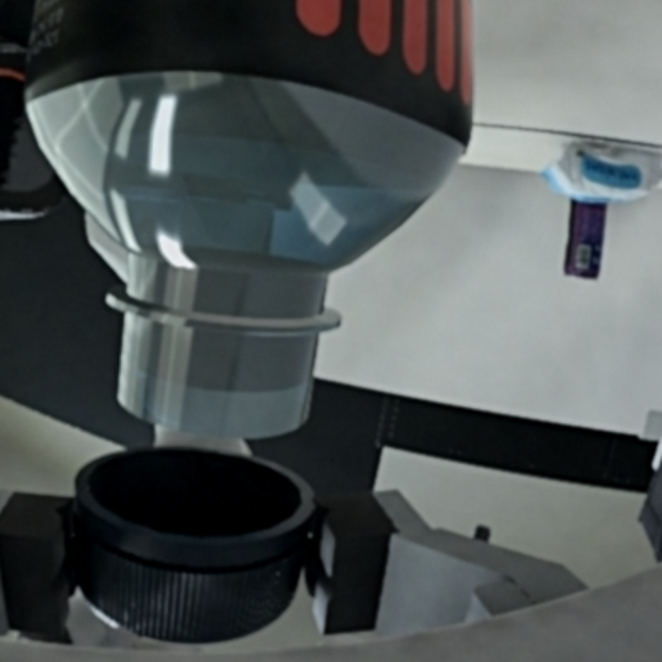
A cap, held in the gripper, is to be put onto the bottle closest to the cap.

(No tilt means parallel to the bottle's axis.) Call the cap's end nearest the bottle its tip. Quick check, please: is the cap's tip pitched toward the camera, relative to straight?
No
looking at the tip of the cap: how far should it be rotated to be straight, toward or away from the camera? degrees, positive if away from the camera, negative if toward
-3.8°
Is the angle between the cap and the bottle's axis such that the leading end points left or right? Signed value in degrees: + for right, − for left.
-1.6
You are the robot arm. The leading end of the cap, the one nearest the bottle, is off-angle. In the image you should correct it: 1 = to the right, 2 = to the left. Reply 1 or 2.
1
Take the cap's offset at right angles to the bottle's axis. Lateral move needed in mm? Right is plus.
1.4 mm
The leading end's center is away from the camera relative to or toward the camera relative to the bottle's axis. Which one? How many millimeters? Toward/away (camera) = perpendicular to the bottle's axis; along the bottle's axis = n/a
Toward, 9.6 mm
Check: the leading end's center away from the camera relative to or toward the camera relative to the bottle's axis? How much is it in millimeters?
Toward, 9.6 mm
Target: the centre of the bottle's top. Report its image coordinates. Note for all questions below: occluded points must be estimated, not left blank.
[213, 401]
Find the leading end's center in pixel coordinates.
[195, 485]
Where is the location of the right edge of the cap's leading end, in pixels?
[314, 493]
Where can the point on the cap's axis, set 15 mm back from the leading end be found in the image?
[187, 561]
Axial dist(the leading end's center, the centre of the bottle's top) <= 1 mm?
No
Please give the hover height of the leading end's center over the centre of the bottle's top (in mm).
11.7 mm
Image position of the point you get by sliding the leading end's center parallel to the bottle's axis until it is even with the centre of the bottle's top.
[202, 419]
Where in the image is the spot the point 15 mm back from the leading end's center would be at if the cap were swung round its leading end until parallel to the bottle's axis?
[185, 558]
